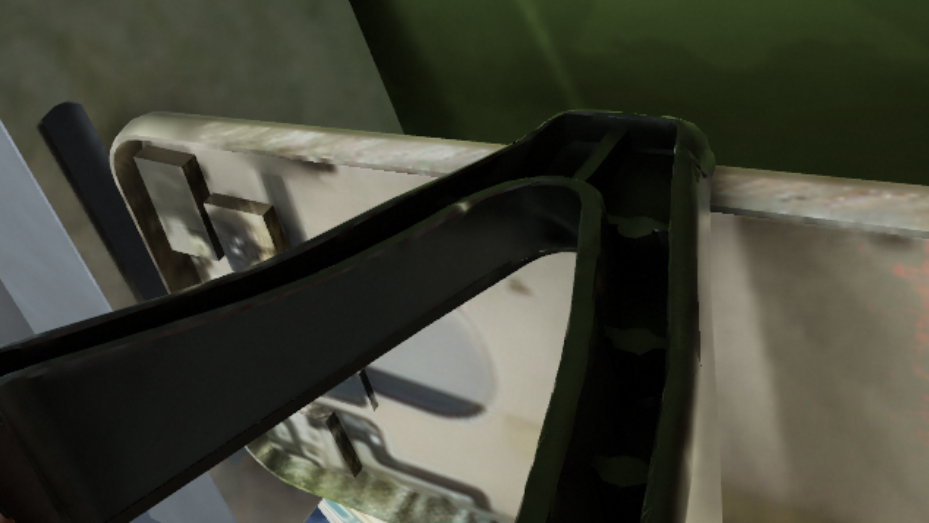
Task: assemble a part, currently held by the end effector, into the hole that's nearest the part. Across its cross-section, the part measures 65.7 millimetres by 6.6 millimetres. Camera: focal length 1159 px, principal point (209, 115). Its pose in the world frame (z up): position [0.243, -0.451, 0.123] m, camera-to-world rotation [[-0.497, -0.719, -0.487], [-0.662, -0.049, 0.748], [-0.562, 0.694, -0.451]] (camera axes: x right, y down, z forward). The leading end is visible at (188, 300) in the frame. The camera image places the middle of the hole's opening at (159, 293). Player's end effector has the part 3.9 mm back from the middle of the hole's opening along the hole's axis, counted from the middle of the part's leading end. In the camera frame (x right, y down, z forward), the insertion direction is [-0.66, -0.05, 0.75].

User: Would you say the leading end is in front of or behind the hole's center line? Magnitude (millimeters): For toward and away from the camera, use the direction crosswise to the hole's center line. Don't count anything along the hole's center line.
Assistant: 2.3 mm behind
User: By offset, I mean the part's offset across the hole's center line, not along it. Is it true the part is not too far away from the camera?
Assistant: No
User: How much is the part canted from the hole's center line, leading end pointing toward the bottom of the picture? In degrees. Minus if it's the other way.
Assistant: 0.0
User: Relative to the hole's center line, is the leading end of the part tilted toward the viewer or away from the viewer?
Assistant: toward
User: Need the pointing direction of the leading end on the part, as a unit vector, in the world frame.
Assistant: [0.06, 1.00, 0.04]
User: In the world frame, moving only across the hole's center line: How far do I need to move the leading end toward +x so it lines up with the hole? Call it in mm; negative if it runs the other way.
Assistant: 2.0
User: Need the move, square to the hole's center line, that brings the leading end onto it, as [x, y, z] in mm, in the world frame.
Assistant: [2.0, 0.0, 1.2]
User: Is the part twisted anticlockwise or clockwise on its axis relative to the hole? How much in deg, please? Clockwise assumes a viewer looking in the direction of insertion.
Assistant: 1.6 deg clockwise
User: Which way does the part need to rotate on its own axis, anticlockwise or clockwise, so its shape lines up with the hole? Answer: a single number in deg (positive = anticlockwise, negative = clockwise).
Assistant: 1.6
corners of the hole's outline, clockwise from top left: (34, 122), (73, 90), (262, 434), (233, 469)
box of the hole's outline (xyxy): [34, 90, 262, 469]
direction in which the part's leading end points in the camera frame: [-0.71, -0.07, 0.70]
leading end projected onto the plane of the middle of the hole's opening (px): (170, 295)
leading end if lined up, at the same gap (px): (176, 297)
